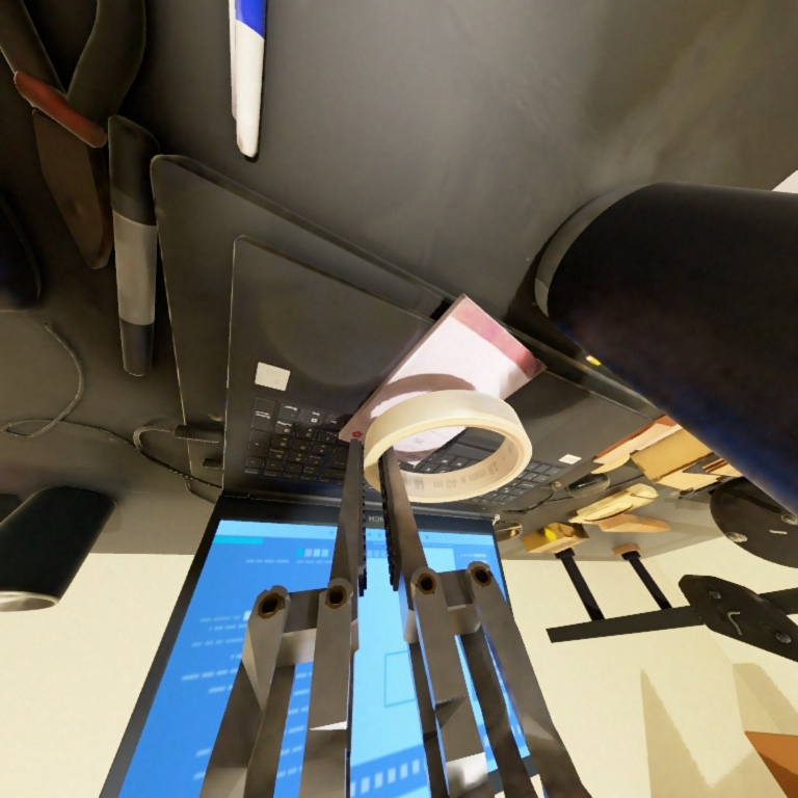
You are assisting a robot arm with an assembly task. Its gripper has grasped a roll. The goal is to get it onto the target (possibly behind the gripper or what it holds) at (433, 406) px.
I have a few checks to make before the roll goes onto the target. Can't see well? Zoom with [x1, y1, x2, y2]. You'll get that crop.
[290, 200, 670, 580]
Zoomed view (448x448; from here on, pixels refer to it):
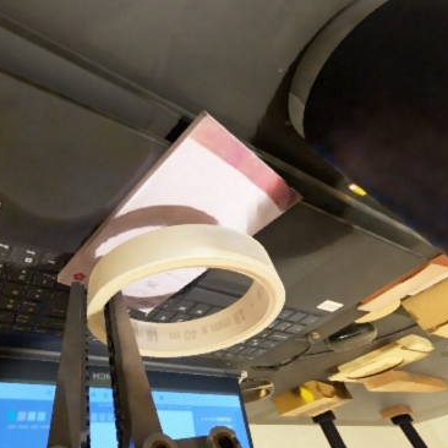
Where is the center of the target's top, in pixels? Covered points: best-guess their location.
(169, 243)
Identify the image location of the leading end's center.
(176, 286)
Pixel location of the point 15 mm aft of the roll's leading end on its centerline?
(180, 310)
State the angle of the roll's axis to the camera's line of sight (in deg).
54.9°
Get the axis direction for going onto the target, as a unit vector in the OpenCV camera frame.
[-0.11, -0.69, 0.72]
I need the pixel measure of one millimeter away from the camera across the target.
1.1
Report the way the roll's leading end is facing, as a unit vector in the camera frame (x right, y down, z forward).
[-0.02, -0.69, 0.72]
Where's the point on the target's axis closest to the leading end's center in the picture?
(181, 285)
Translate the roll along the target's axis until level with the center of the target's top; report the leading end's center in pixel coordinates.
(165, 244)
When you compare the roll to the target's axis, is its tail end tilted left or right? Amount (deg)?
left, 5.1°
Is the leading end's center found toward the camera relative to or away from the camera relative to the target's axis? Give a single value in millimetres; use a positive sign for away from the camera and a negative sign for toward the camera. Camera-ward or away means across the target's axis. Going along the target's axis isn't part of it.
0
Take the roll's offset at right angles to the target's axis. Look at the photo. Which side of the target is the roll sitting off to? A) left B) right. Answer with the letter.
A
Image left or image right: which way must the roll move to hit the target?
Image right
